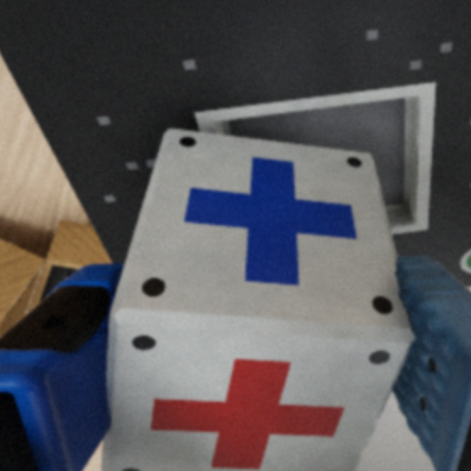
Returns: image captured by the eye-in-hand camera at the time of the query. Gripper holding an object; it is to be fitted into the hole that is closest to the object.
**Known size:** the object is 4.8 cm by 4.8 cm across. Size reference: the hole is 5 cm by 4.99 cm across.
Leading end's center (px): (256,214)
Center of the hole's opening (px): (325,178)
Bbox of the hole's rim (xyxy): [214, 96, 418, 245]
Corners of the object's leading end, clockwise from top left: (166,123), (373,149), (330,288), (151,273)
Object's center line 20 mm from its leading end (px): (254,282)
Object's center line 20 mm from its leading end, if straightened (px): (257,289)
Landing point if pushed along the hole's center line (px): (256,179)

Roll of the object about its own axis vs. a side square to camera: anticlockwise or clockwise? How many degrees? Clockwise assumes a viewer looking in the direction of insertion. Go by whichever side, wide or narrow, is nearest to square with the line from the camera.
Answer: 7° clockwise

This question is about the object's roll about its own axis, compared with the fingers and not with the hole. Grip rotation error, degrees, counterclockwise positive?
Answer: -9°

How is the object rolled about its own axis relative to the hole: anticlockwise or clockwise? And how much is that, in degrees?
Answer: 17° clockwise

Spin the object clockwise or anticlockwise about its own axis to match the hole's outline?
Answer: Anticlockwise

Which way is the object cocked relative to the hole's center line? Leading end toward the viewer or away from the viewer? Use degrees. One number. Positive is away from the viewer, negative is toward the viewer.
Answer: 8

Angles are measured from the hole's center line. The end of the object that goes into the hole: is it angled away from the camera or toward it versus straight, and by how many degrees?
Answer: Away from the camera, 8°
